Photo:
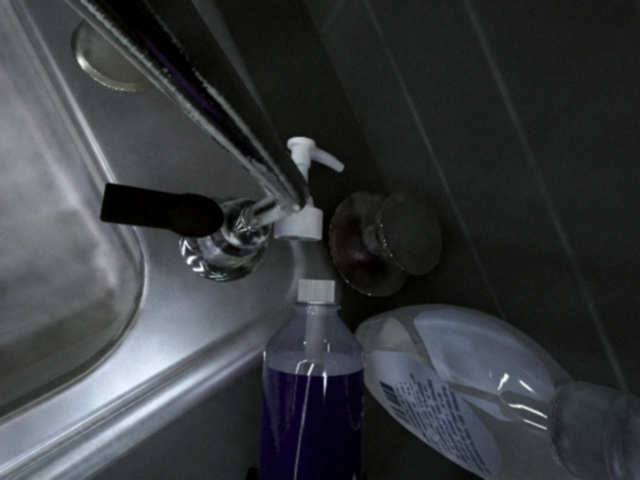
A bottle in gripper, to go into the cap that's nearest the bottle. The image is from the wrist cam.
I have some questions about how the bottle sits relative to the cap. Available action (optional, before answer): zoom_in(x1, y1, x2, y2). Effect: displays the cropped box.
zoom_in(170, 200, 390, 420)
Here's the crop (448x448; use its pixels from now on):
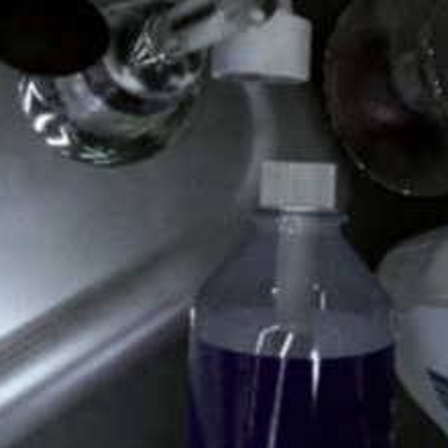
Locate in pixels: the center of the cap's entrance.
(260, 78)
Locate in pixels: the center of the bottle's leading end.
(299, 162)
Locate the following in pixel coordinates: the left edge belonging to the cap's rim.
(219, 76)
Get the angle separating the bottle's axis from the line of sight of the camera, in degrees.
90
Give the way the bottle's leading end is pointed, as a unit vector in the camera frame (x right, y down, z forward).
[0.04, -0.99, 0.12]
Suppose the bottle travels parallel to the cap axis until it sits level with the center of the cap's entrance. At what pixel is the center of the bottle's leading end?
(303, 78)
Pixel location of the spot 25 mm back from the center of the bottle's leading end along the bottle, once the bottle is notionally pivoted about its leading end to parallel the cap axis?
(295, 268)
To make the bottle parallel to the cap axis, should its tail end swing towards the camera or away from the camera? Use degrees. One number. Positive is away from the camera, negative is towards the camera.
1
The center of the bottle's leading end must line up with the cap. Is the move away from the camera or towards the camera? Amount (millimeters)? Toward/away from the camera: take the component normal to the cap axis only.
Hard to tell from this view: probably between 1.0 mm towards and 19.0 mm away. A closer look or another angle would help.
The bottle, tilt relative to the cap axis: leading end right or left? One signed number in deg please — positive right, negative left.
0
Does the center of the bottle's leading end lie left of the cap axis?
No
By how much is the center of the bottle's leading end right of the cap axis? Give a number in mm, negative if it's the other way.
10.6
